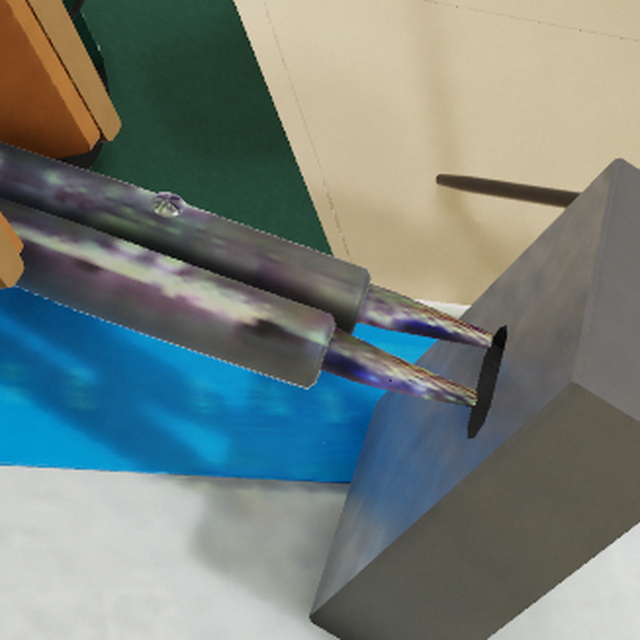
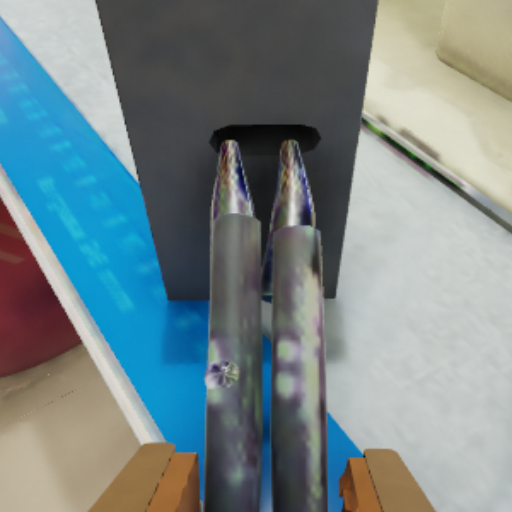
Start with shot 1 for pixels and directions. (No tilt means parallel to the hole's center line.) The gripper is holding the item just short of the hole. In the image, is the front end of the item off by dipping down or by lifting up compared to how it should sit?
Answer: up
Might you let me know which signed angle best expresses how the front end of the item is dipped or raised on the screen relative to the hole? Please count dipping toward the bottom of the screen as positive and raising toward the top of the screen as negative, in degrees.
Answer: -13°
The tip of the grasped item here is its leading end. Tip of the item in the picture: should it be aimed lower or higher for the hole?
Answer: lower
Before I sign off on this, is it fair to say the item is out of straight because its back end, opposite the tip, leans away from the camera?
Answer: Yes
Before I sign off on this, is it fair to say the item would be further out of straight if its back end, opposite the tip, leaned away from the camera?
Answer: Yes
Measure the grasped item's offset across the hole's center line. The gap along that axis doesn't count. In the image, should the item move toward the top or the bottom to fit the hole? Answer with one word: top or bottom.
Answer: bottom
